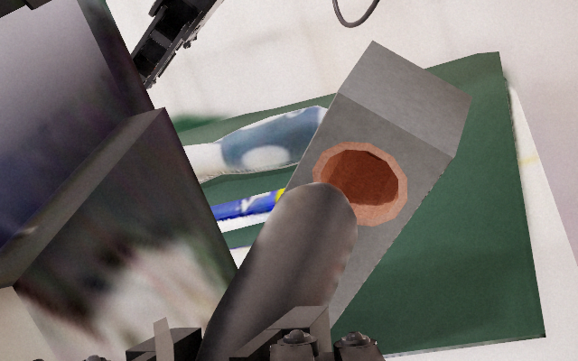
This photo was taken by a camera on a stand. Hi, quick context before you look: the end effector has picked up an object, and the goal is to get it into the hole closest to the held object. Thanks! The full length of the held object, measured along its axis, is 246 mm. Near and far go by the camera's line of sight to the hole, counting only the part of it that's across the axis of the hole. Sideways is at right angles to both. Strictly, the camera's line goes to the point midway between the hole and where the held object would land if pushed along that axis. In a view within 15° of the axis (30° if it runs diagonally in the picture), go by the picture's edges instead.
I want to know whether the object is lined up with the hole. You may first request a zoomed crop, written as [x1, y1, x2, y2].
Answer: [140, 40, 430, 330]
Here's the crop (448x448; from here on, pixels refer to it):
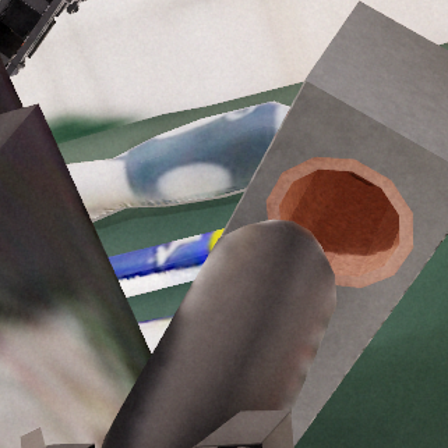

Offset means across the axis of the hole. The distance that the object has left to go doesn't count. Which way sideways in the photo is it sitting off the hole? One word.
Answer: left

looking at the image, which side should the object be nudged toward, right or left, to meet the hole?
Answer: right

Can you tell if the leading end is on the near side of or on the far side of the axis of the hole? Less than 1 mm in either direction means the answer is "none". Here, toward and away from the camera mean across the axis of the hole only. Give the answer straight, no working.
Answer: near side

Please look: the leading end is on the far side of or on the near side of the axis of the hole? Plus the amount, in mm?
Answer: near side, 3.0 mm

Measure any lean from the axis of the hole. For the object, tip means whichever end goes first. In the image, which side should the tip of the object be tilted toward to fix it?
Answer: Right

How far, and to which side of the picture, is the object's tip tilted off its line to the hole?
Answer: 2° to the left

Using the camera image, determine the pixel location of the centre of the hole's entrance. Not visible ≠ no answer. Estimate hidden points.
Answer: x=338, y=224

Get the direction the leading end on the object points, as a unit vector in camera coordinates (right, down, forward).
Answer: [0.31, -0.53, 0.79]

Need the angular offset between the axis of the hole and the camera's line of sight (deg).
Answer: 34°

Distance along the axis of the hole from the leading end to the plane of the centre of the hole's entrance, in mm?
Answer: 19.9 mm

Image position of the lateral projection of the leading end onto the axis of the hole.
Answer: x=311, y=279

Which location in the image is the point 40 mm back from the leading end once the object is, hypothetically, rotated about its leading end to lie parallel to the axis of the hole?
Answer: x=209, y=392

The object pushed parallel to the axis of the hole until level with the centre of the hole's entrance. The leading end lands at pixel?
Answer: x=315, y=197
